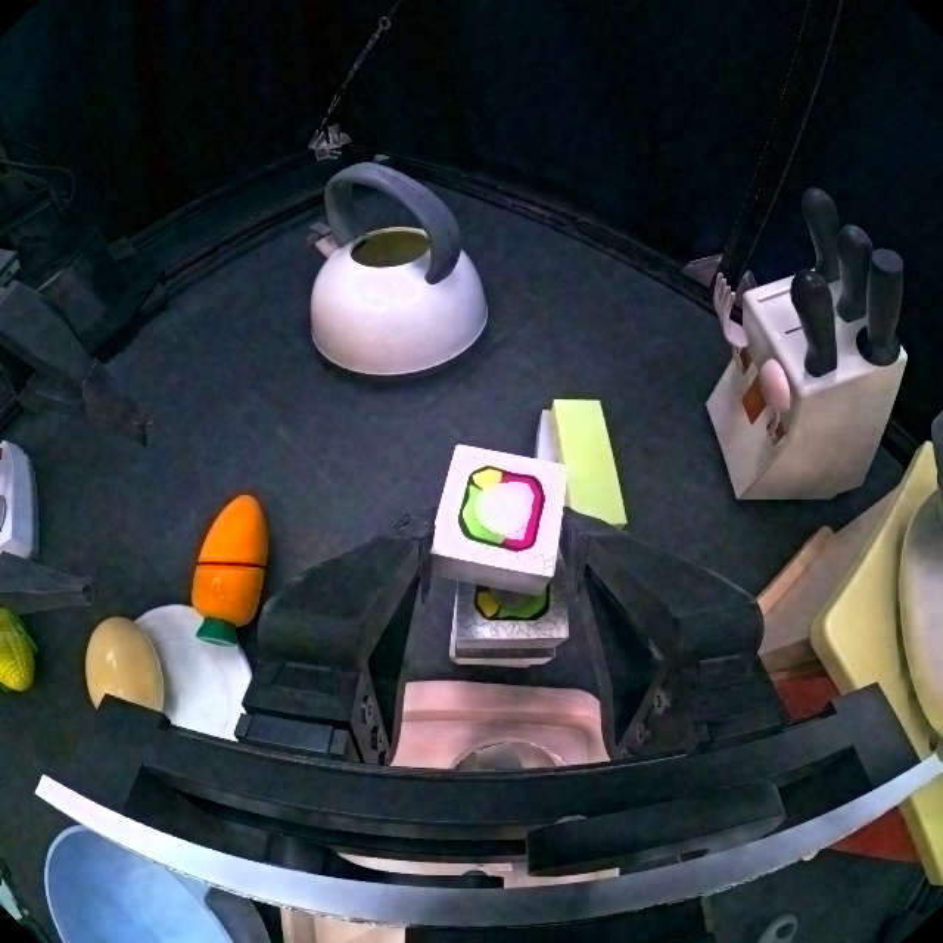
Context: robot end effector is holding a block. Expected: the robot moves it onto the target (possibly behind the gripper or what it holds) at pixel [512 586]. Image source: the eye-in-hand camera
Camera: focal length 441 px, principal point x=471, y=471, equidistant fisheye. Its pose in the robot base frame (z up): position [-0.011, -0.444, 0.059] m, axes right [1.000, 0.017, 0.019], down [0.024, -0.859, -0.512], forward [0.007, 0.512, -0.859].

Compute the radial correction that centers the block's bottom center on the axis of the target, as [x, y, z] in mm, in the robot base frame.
[5.7, -17.2, 0.0]
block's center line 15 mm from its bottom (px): x=500, y=517
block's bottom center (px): x=496, y=535
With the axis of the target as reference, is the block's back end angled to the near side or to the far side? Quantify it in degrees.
1° to the near side
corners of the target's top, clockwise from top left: x=458, y=535, x=564, y=536, x=570, y=638, x=454, y=638
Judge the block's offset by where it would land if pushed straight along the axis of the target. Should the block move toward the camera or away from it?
toward
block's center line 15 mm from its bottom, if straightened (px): x=499, y=517
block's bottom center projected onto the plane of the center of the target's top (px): x=495, y=539
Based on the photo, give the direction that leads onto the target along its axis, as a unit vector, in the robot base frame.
[0.00, 0.00, -1.00]
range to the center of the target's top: 15.2 cm
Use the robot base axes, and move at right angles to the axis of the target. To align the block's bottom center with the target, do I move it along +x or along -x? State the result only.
+x
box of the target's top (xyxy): [454, 535, 570, 638]
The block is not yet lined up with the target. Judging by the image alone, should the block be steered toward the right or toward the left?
Toward the right
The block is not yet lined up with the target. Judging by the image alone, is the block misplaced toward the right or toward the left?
Toward the left
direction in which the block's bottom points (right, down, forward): [-0.02, 0.50, 0.87]
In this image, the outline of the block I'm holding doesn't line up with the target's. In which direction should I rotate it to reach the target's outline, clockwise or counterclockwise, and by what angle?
Counterclockwise, 11°.
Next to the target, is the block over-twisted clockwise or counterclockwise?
clockwise
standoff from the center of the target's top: 0.37 cm
